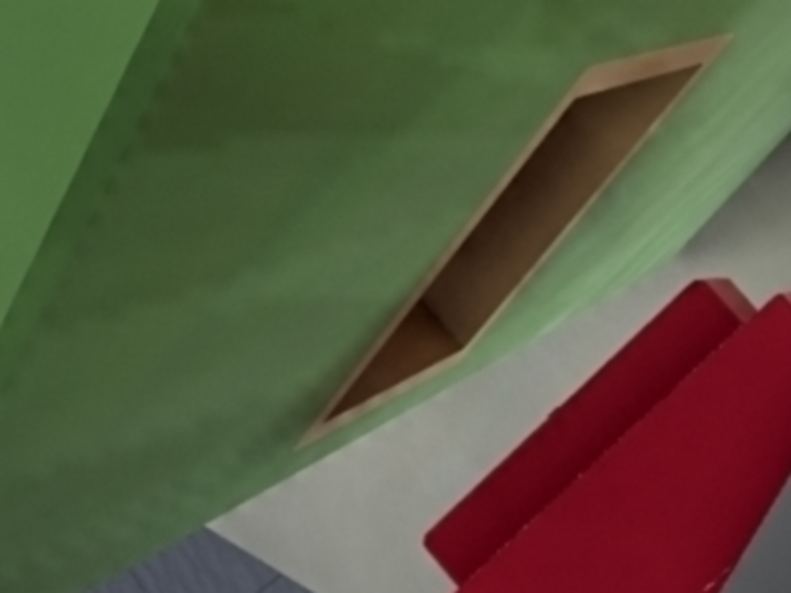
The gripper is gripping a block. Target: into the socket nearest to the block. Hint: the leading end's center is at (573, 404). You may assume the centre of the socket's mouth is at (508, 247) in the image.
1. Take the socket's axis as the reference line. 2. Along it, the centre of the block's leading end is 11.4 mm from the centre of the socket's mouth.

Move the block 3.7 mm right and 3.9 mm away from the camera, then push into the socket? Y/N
No. Tilt the block's tail end 2 degrees away from the camera, pivoting on its leading end. Twist it 20 degrees counterclockwise, as seen from its tail end. Then make that move, and slide it straight in.

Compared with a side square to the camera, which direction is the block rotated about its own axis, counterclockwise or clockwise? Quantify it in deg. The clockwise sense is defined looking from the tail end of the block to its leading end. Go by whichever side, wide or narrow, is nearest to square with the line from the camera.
counterclockwise, 19 degrees

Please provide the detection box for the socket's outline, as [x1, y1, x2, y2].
[320, 62, 704, 425]

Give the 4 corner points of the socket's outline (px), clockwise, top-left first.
(574, 97), (704, 62), (463, 349), (320, 425)

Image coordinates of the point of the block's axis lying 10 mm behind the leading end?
(676, 522)

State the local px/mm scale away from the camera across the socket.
3.5

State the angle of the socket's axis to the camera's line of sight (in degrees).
77 degrees

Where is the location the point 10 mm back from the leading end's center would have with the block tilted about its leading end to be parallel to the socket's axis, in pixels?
(677, 521)

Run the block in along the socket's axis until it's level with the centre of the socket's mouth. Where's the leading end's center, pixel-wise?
(456, 273)
